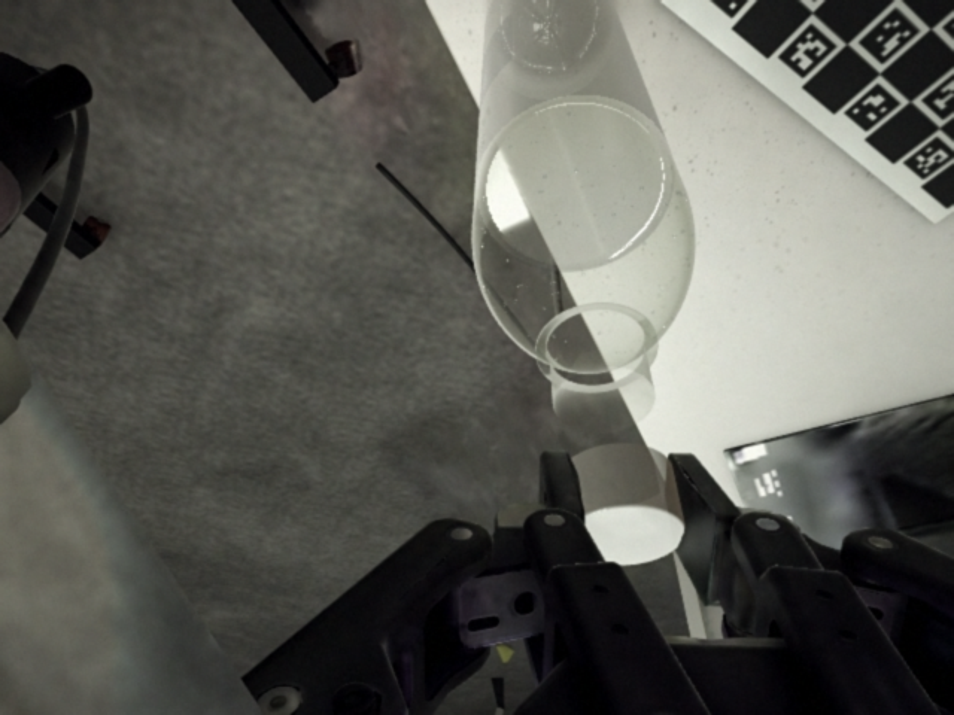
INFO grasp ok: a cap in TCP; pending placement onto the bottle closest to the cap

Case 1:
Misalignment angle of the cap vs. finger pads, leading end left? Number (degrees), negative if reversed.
0
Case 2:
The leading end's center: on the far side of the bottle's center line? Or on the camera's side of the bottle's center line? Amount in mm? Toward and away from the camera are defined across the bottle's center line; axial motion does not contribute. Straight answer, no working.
19.6 mm to the far side
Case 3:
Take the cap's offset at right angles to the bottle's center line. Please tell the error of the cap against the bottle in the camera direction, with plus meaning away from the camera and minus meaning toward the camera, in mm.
+19.6 mm
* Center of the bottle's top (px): (596, 353)
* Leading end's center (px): (615, 476)
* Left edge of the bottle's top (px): (536, 362)
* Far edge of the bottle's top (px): (602, 393)
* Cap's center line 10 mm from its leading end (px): (620, 510)
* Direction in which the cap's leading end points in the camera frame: [0.03, -0.71, 0.70]
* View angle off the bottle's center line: 45°
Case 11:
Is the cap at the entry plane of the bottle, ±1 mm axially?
No
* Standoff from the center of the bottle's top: 26.9 mm
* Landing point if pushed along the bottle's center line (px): (604, 400)
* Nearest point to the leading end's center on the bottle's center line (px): (607, 431)
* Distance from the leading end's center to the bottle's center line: 19.6 mm
